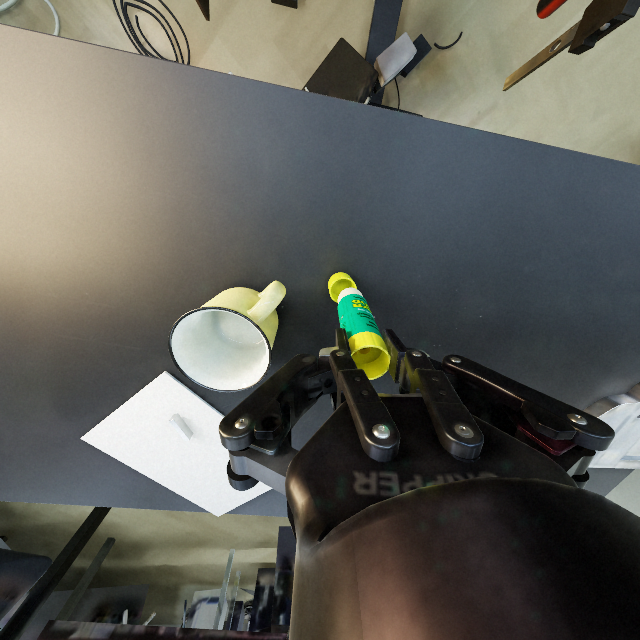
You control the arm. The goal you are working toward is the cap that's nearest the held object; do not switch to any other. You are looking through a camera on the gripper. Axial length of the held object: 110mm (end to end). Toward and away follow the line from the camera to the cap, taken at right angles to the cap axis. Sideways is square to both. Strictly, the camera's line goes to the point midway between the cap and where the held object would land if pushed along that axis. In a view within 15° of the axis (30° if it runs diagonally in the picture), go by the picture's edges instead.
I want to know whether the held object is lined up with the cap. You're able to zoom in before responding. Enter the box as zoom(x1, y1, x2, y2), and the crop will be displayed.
zoom(290, 260, 400, 370)
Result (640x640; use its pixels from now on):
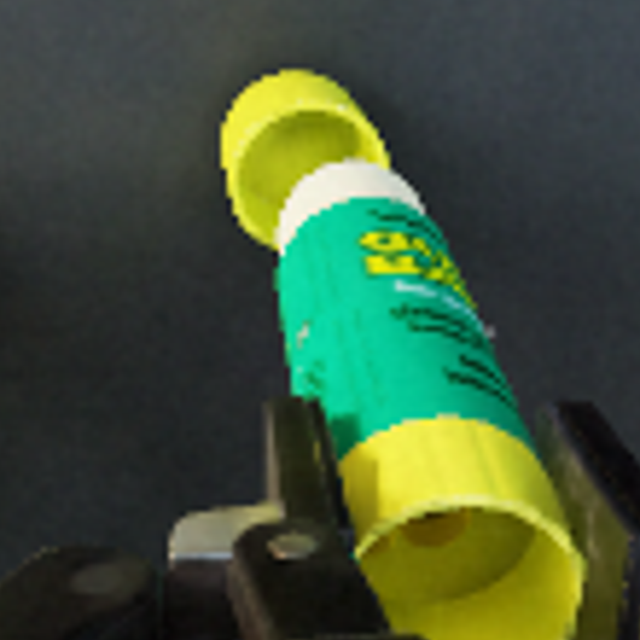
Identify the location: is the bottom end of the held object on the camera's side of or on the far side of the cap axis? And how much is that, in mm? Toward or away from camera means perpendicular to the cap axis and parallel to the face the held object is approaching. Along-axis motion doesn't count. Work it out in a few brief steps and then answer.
Leading end at (348,222), cap at (308,180)
Gap along the axis ≈ 10.4 mm
Pushed straight in, it lands at (340,205)
Its miss has a component of 35.7 px away from the camera
Scale that way ≈ 4.89 px/mm
Offset = 35.7 / 4.89 = 7.3 mm
Answer: far side, 7.3 mm
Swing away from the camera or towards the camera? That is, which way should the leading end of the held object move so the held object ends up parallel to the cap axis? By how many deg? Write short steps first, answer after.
If it were straight, the held object would be seen about 20° from end-on
It's seen about 24° from end-on
Its back end leans 24 - 20 = 4° away from the camera, so its leading end points towards the camera
Answer: away, 4°
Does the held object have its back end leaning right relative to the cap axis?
no
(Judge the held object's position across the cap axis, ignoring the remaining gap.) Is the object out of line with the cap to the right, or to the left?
right
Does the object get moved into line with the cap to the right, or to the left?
left
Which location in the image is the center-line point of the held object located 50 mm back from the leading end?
(384,350)
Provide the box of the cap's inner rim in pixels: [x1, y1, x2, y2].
[237, 109, 380, 248]
